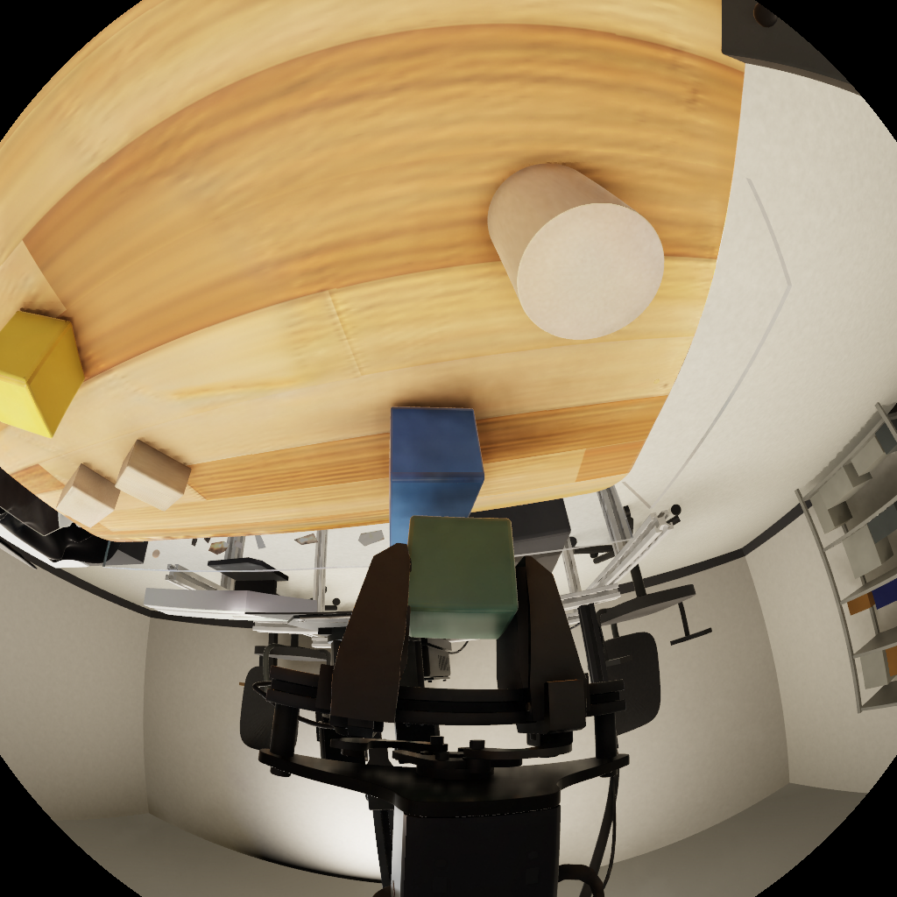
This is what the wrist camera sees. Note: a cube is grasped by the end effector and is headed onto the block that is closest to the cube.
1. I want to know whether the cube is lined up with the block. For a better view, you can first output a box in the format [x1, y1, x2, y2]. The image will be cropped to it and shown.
[300, 390, 630, 720]
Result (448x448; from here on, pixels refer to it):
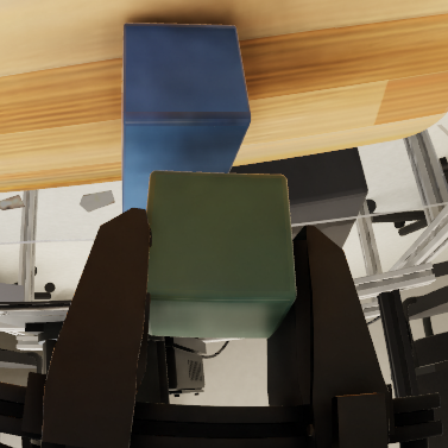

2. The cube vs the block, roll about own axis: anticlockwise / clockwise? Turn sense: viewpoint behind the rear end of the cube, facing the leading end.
anticlockwise

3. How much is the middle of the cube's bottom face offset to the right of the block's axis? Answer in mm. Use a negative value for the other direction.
9.4

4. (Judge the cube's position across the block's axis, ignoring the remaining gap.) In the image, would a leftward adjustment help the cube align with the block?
Yes

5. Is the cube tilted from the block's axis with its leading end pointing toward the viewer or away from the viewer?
away

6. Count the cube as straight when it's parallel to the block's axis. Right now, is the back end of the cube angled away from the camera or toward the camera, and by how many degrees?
Toward the camera, 9.3 degrees

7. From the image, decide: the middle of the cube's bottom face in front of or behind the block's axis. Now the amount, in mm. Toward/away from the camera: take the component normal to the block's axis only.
in front, 9.7 mm

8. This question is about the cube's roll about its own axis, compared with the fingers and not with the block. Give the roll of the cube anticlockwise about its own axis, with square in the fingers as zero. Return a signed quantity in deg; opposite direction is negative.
7.2
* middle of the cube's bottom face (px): (215, 203)
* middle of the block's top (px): (176, 178)
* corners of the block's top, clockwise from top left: (122, 121), (253, 120), (211, 216), (122, 218)
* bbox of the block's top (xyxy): [122, 120, 253, 218]
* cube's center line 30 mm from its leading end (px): (214, 321)
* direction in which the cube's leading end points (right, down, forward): [0.02, -0.71, 0.70]
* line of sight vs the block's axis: 65.6 degrees
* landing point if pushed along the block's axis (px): (210, 160)
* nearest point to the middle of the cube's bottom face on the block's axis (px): (179, 220)
